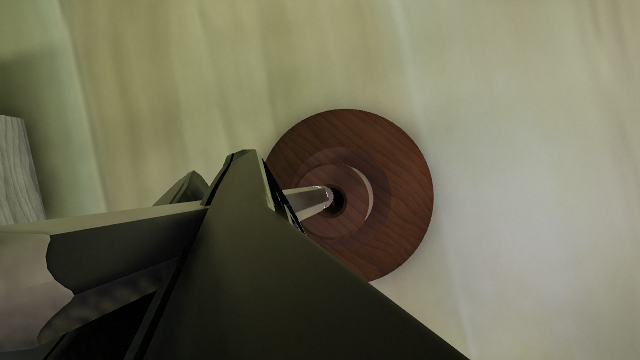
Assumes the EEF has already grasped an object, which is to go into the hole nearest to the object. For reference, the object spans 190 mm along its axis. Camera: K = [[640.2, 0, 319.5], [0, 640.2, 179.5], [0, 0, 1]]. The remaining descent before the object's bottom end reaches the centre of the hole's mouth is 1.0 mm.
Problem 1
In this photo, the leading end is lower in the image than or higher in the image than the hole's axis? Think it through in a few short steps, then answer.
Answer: Leading end at (323, 196), hole at (330, 201)
Gap along the axis ≈ 1.0 mm
Pushed straight in, it lands at (323, 196)
Its miss has a component of 4.6 px up in the image
Scale that way ≈ 3.0 px/mm
Offset = 4.6 / 3.0 = 1.5 mm
Answer: higher
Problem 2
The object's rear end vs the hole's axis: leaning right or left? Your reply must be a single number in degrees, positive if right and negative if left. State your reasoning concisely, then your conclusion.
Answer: Leading end at (323, 196)
50 mm back along its center line: (301, 202)
If it were straight, that would be at (301, 201)
The difference has a component of 0.7 px right
At about 3.89 px/mm, that's 0.7 / 3.89 = 0.2 mm
Its rear end leans asin(0.2 / 50) = 0° that way
Answer: 0
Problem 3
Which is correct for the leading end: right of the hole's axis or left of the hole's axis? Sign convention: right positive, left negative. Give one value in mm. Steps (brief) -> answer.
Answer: Leading end at (323, 196), hole at (330, 201)
Gap along the axis ≈ 1.0 mm
Pushed straight in, it lands at (323, 196)
Its miss has a component of 6.1 px left
Scale that way ≈ 2.99 px/mm
Offset = 6.1 / 2.99 = 2.0 mm
Answer: -2.0
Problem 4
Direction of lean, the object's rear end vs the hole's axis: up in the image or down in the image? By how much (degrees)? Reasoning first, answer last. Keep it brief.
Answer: Leading end at (323, 196)
50 mm back along its center line: (301, 202)
If it were straight, that would be at (301, 201)
The difference has a component of 1.4 px down in the image
At about 3.94 px/mm, that's 1.4 / 3.94 = 0.4 mm
Its rear end leans asin(0.4 / 50) = 0° that way
Answer: 0°
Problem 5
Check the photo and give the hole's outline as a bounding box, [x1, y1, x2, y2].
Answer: [314, 185, 345, 216]
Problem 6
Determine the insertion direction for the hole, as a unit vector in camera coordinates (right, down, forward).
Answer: [0.12, 0.00, 0.99]
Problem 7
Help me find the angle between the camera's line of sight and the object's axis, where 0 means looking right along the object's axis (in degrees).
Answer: 7°
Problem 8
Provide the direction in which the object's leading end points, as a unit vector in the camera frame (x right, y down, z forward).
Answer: [0.12, -0.01, 0.99]
